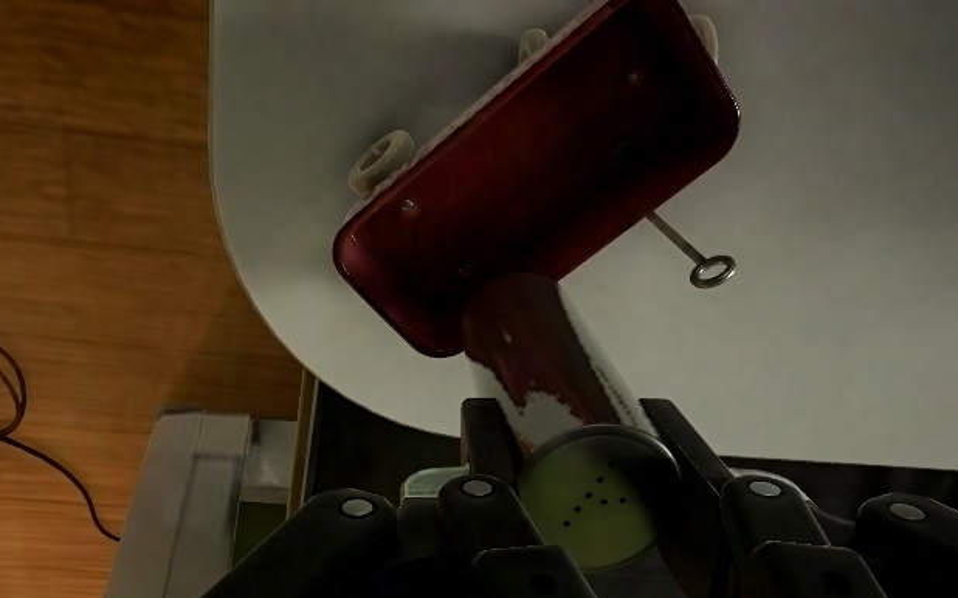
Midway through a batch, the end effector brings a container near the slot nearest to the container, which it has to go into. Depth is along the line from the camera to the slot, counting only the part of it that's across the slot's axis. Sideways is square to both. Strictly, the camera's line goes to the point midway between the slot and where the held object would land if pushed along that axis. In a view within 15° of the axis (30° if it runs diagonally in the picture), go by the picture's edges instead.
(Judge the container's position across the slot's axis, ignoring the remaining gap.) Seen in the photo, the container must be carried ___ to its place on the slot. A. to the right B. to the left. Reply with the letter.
A

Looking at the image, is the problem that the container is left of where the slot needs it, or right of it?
It's left of it.

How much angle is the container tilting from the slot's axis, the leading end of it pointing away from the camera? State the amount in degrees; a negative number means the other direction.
7

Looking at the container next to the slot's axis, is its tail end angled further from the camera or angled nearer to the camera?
nearer

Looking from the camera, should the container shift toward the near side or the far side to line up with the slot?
Near side

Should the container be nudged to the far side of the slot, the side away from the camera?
No
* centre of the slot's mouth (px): [532, 193]
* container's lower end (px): [519, 327]
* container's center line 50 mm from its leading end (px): [558, 418]
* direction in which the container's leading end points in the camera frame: [-0.04, -0.42, 0.90]
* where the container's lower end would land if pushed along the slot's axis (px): [515, 318]
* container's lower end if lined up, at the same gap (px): [537, 200]
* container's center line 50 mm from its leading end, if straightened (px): [566, 441]
